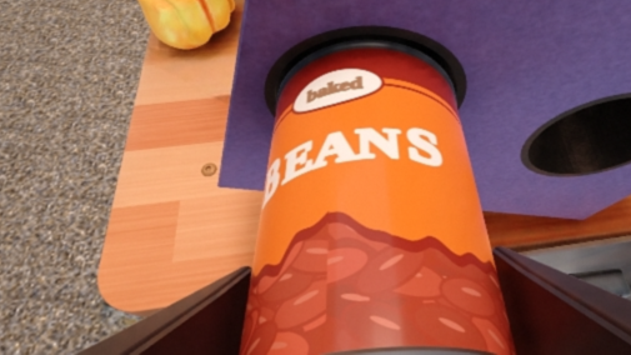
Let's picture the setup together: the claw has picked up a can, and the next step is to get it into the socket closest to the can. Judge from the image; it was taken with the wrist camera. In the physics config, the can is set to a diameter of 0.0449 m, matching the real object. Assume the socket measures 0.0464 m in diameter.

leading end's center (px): [367, 111]
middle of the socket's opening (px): [367, 99]
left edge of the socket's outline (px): [276, 104]
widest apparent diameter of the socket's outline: 182 px
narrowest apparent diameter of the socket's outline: 110 px
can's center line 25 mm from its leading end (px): [371, 194]
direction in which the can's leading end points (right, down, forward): [-0.07, -0.74, 0.67]
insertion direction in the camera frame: [-0.08, -0.84, 0.54]
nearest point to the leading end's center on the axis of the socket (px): [368, 112]
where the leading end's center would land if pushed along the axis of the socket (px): [366, 99]
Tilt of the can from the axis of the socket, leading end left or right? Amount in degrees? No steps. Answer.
0°
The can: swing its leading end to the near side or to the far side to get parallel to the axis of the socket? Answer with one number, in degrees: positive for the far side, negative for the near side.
-9
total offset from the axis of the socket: 0 mm
